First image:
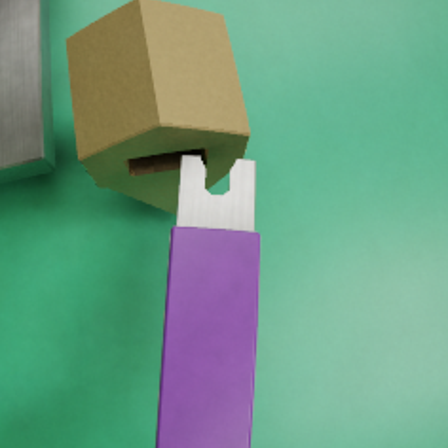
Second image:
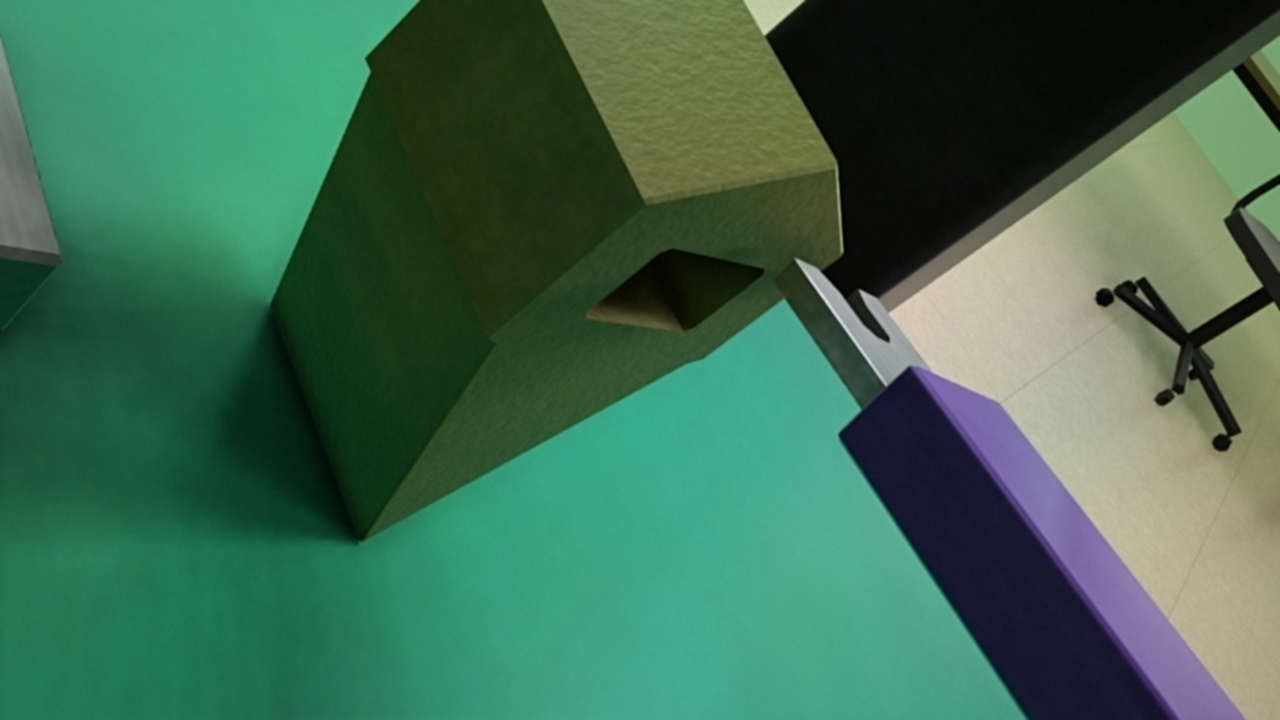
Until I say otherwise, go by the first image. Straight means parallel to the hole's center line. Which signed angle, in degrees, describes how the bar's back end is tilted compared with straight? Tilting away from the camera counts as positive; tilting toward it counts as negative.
-11°
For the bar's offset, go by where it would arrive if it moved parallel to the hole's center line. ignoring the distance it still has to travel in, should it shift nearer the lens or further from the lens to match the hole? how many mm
further from the lens, 11.0 mm
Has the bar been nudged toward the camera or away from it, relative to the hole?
Toward it
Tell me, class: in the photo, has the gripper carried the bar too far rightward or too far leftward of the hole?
It has carried it too far rightward.
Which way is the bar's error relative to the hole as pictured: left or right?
Right
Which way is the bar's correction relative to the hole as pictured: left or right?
Left
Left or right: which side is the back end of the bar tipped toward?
Left
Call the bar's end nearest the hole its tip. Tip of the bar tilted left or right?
Right
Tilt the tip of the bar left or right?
Left
